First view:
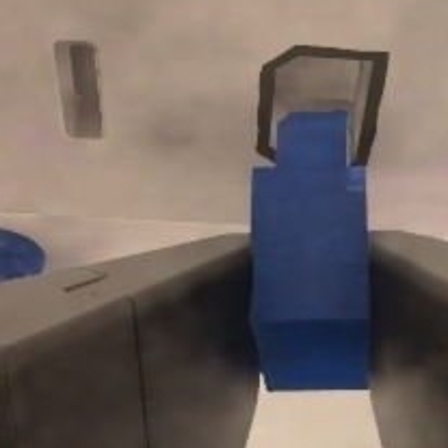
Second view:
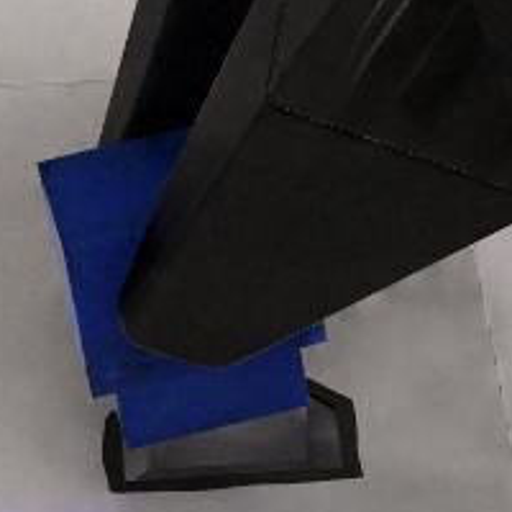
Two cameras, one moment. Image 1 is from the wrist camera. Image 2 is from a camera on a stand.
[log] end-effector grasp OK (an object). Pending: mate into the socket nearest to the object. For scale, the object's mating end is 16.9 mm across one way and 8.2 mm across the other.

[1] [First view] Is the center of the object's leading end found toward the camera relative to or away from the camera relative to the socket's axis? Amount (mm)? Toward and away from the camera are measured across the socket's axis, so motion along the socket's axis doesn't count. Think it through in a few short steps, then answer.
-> The first view: leading end at (315, 150), socket at (318, 114)
The second view: leading end at (210, 399), socket at (230, 434)
Let g be the gap along the axis, d the offset away from the first view's camera, and s the offset to the right in the first view
s ≈ -0.3 mm
In the first view it looks 4.2 mm out along the axis: 0.76 g + 0.65 d = 4.2
In the second view it looks -1.7 mm across the axis (right is positive): -0.99 d + 0.15 s = -1.7
Solving: g = 4.1 mm, d = 1.7 mm
=> away, 1.7 mm
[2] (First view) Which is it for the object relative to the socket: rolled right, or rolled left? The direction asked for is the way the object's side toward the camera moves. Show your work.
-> Across its leading end, its midline runs from (281, 150) to (349, 149)
Matched to the socket, that would run from (281, 148) to (349, 152)
So it's rolled about 8° left
=> left
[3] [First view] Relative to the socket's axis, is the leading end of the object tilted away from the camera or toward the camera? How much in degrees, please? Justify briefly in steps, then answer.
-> Leading end at (315, 150)
20 mm back along its center line: (313, 304)
If it were straight, that would be at (314, 294)
The difference has a component of 11.4 px away from the camera
At about 4.75 px/mm, that's 11.4 / 4.75 = 2.4 mm
Its rear end leans asin(2.4 / 20) = 7° that way, so its leading end points toward the camera
=> toward, 7°
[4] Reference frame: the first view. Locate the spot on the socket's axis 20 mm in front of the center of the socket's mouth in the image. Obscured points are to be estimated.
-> (317, 254)
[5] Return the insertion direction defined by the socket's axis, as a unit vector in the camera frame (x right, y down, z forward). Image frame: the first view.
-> [-0.01, -0.81, 0.58]
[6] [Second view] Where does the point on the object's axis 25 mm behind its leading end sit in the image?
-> (169, 185)
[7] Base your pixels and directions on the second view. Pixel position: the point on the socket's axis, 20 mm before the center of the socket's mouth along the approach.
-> (226, 262)
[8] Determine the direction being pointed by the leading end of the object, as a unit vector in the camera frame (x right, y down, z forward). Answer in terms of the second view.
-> [0.10, 0.73, 0.67]
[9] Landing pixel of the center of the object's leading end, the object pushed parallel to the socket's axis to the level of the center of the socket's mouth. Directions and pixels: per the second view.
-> (211, 434)
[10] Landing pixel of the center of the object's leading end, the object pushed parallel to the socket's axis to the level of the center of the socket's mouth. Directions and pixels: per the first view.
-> (315, 123)
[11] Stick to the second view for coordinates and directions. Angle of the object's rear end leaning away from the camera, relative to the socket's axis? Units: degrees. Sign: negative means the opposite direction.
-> -1
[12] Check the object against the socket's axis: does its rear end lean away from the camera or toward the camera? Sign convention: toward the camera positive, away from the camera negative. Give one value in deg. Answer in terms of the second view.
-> 1
